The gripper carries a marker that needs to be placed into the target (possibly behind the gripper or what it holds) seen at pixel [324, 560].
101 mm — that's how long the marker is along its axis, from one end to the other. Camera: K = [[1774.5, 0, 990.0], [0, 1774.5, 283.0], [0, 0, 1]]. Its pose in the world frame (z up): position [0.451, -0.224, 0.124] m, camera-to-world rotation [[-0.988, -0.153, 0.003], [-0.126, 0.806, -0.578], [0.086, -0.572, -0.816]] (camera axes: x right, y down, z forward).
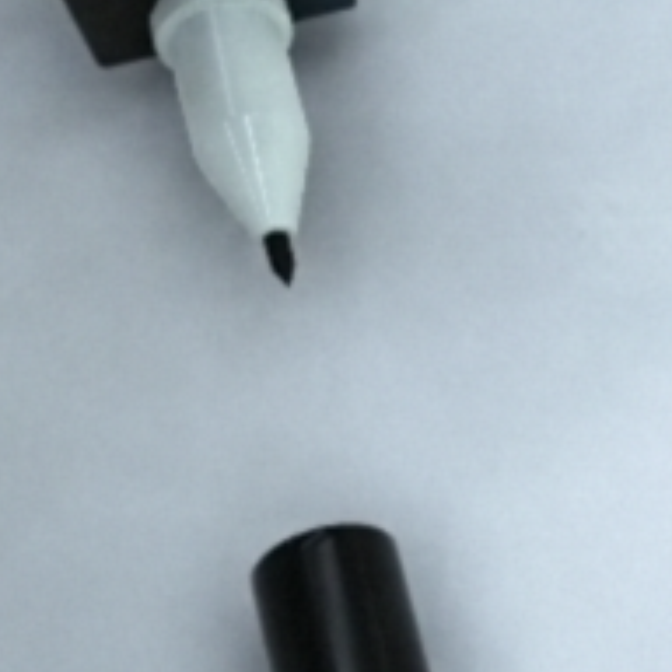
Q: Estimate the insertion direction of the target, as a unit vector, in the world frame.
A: [-0.51, 0.86, 0.01]
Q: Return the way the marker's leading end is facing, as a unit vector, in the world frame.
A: [-0.51, 0.86, -0.05]
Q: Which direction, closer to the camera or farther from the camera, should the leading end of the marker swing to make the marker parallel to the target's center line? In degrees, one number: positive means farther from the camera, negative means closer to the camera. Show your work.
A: Leading end at [289, 288]
20 mm back along its center line: [238, 92]
If it were straight, that would be at [241, 100]
The difference has a component of 9.1 px closer to the camera
At about 8.59 px/mm, that's 9.1 / 8.59 = 1.1 mm
Its rear end leans asin(1.1 / 20) = 3° that way, so its leading end points farther from the camera
Answer: -3
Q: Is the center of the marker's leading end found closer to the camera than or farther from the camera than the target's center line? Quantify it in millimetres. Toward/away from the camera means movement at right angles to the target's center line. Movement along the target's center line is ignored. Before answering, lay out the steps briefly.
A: Leading end at [289, 288], target at [324, 560]
Gap along the axis ≈ 21.9 mm
Pushed straight in, it lands at [350, 530]
Its miss has a component of 22.3 px closer to the camera
Scale that way ≈ 7.07 px/mm
Offset = 22.3 / 7.07 = 3.2 mm
Answer: closer, 3.2 mm
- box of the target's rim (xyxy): [259, 526, 386, 593]
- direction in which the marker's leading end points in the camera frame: [0.39, 0.80, -0.46]
